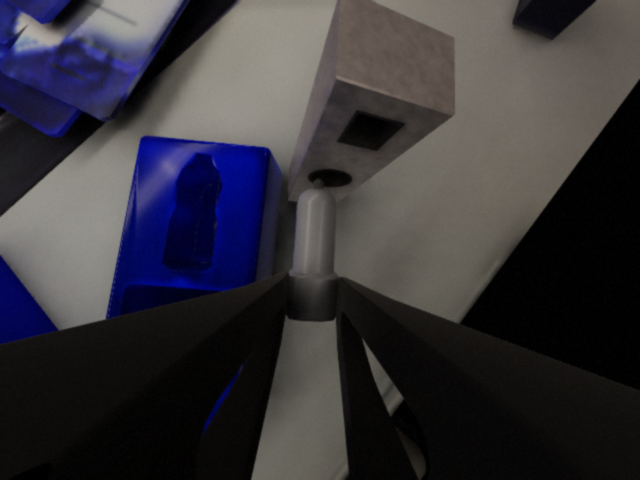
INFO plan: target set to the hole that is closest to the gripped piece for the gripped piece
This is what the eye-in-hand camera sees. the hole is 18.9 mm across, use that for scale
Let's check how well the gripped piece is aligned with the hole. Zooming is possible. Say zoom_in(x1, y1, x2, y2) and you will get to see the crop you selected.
zoom_in(180, 90, 450, 360)
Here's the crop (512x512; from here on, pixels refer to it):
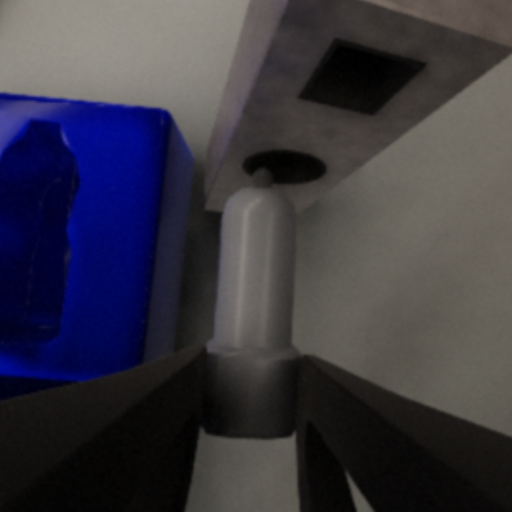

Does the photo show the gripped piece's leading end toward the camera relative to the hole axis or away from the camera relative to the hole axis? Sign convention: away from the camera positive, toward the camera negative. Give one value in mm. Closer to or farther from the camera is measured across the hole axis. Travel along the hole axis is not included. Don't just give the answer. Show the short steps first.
Leading end at (263, 168), hole at (284, 169)
Gap along the axis ≈ 3.4 mm
Pushed straight in, it lands at (264, 155)
Its miss has a component of 12.7 px toward the camera
Scale that way ≈ 1.69 px/mm
Offset = 12.7 / 1.69 = 7.5 mm
Answer: -7.5

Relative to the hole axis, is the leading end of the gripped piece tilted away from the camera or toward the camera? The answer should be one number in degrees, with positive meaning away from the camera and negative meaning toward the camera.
-5
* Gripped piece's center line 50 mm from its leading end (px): (250, 376)
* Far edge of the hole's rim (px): (282, 182)
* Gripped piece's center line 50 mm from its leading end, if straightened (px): (249, 379)
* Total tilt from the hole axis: 5 degrees
